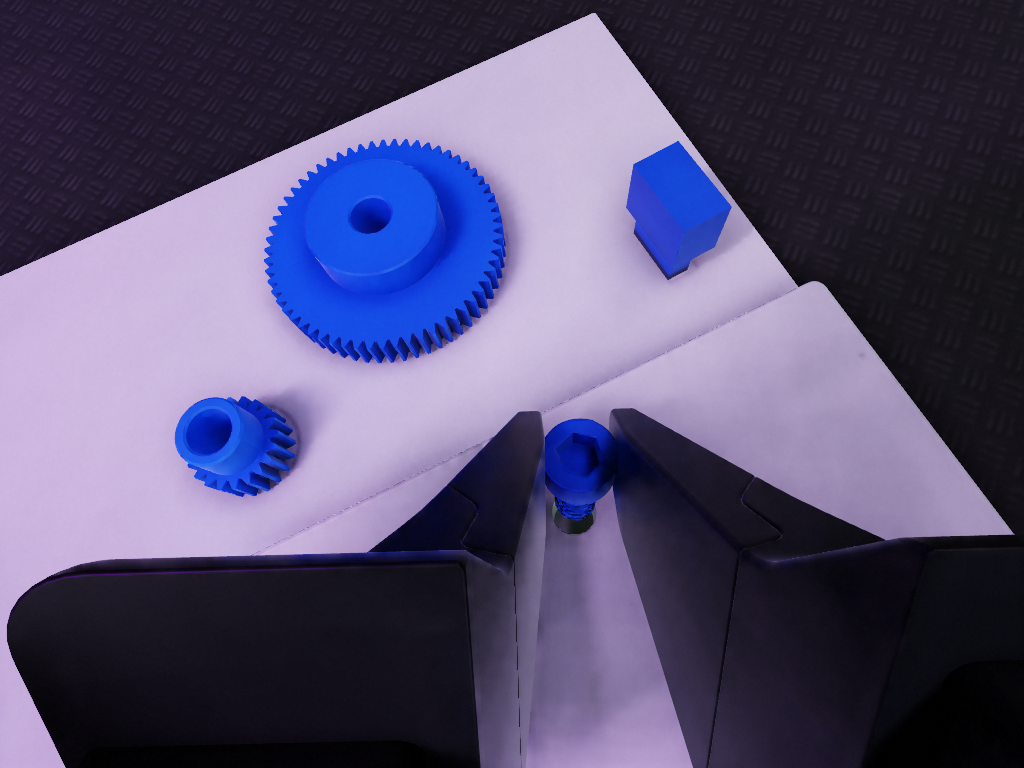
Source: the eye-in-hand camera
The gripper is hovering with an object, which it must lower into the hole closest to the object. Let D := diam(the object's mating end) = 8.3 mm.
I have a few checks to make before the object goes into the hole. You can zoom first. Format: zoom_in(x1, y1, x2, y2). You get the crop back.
zoom_in(530, 440, 630, 540)
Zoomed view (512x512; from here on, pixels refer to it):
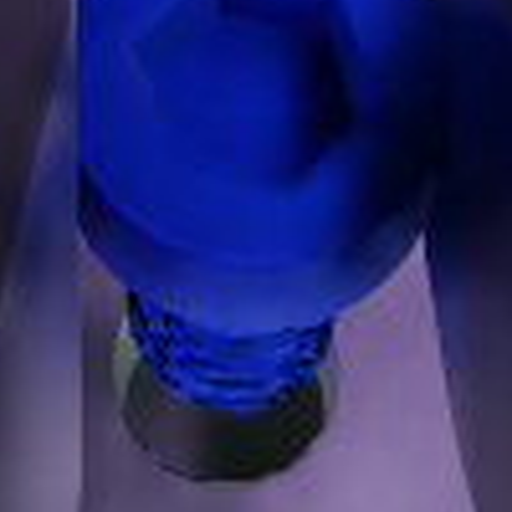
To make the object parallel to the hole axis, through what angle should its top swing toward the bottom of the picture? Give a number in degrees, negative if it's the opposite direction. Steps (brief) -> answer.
Leading end at (230, 308)
20 mm back along its center line: (240, 157)
If it were straight, that would be at (234, 218)
The difference has a component of 62.0 px toward the top of the picture
At about 29.09 px/mm, that's 62.0 / 29.09 = 2.1 mm
Its top leans asin(2.1 / 20) = 6° that way, so its leading end points toward the bottom of the picture
Answer: 6
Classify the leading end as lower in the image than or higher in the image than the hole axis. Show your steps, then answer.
Leading end at (230, 308), hole at (225, 369)
Gap along the axis ≈ 3.8 mm
Pushed straight in, it lands at (230, 322)
Its miss has a component of 46.5 px toward the top of the picture
Scale that way ≈ 24.68 px/mm
Offset = 46.5 / 24.68 = 1.9 mm
Answer: higher
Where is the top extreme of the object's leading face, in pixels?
(227, 206)
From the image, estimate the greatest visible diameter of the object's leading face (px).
210
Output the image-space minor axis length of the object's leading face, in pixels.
201
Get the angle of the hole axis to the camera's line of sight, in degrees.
8
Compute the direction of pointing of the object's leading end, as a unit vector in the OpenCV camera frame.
[0.07, 0.43, 0.90]
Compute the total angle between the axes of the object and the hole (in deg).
6
